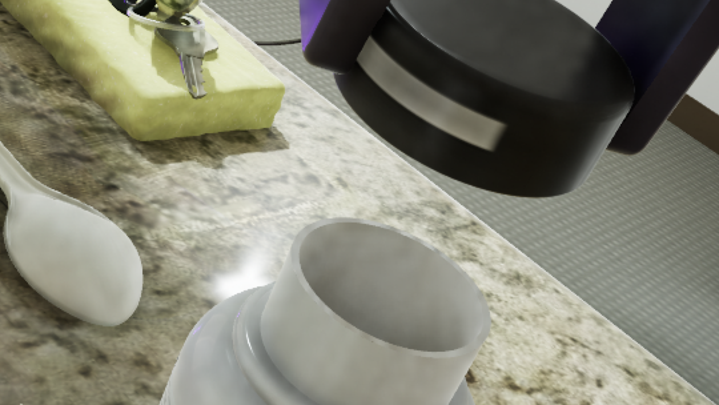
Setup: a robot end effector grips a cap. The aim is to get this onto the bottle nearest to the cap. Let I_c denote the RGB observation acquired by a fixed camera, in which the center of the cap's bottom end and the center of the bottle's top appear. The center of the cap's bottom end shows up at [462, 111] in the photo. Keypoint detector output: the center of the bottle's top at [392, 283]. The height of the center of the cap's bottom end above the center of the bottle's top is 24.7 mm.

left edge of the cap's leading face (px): [336, 49]
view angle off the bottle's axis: 58.4 degrees
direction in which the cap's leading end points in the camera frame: [-0.35, 0.74, 0.57]
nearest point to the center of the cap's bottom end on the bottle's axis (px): [463, 144]
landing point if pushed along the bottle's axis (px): [394, 246]

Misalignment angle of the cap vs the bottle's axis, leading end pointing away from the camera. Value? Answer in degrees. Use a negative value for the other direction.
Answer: 2.7

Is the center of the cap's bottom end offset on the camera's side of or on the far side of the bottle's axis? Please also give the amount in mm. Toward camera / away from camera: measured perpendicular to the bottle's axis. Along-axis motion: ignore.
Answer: far side, 10 mm

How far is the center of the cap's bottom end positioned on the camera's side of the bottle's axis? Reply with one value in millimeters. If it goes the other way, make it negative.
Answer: -10
